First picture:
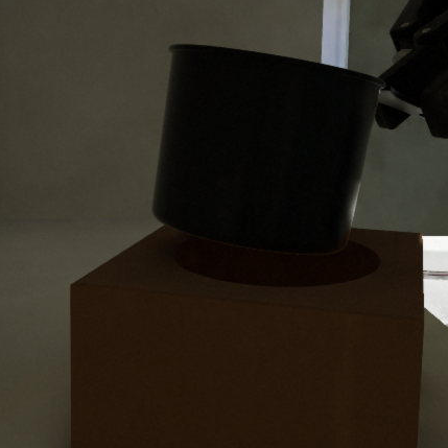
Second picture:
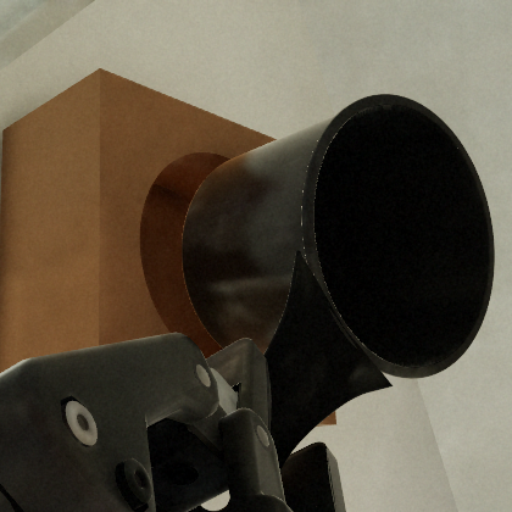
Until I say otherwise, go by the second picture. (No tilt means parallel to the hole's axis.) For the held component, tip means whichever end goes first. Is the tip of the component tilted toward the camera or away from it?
away
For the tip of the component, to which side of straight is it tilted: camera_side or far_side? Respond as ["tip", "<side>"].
["tip", "far_side"]
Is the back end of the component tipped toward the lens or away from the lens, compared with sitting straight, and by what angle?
Toward the lens, 9°
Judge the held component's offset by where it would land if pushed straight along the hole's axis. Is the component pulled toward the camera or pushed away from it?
pushed
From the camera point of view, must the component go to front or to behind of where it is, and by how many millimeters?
To front, 9.7 mm
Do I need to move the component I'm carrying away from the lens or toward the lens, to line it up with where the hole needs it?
I need to move it toward the lens.
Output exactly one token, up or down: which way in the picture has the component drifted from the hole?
down
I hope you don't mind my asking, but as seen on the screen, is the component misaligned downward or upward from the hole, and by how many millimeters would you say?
Downward, 3.7 mm
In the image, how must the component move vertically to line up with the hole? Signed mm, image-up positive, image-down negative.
+3.7 mm
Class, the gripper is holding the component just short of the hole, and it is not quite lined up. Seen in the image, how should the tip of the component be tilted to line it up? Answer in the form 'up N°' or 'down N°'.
down 4°
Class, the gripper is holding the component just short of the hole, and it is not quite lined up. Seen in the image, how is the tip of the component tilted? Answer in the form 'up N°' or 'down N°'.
up 4°
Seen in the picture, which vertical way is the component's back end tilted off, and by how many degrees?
Down, 4°
